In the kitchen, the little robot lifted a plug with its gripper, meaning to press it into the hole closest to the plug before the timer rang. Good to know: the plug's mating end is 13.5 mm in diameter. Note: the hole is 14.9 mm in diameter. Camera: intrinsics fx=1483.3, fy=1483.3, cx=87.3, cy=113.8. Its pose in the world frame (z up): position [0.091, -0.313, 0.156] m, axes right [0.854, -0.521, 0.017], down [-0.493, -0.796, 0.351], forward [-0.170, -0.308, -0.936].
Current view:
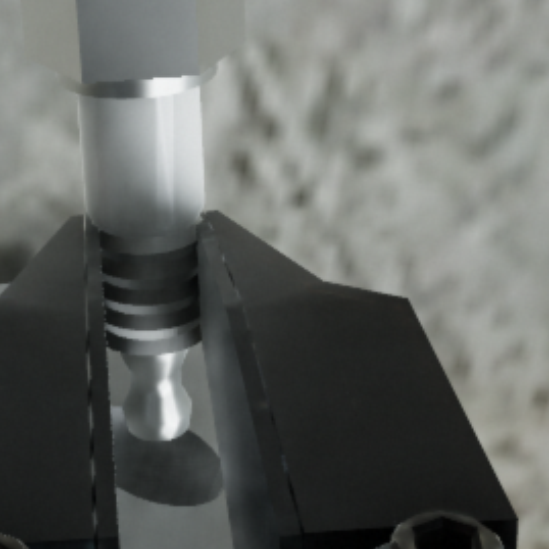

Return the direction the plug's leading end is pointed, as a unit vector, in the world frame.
[-0.46, -0.89, 0.02]
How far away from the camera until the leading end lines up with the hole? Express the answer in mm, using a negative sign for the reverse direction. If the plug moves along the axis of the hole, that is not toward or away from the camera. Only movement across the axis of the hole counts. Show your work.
Leading end at (158, 424), hole at (150, 454)
Gap along the axis ≈ 3.6 mm
Pushed straight in, it lands at (146, 457)
Its miss has a component of 3.9 px nearer to the camera
Scale that way ≈ 5.63 px/mm
Offset = 3.9 / 5.63 = 0.7 mm
Answer: 0.7
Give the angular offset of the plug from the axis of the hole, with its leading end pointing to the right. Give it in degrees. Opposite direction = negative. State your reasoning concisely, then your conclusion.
Leading end at (158, 424)
30 mm back along its center line: (139, 117)
If it were straight, that would be at (267, 133)
The difference has a component of 124.9 px to the left
At about 11.78 px/mm, that's 124.9 / 11.78 = 10.6 mm
Its back end leans asin(10.6 / 30) = 21° that way, so its leading end points to the right
Answer: 21
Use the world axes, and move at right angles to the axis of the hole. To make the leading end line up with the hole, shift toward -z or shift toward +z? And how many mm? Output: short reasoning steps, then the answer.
Move to the right ≈ 0.3 mm, along [0.64, -0.73, 0.25]
Move further from the camera ≈ 0.7 mm, along [0.16, -0.19, -0.97]
z: 0.3 × 0.25 + 0.7 × -0.97 = -0.6 mm
Answer: 0.6 mm -z
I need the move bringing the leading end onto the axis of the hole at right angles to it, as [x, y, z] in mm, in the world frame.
[0.3, -0.3, -0.6]
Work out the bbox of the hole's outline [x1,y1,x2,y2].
[72, 406, 226, 506]
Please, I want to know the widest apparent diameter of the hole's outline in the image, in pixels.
163
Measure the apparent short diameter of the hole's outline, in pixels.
84
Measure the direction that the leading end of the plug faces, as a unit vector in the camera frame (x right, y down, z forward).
[0.07, 0.94, 0.33]
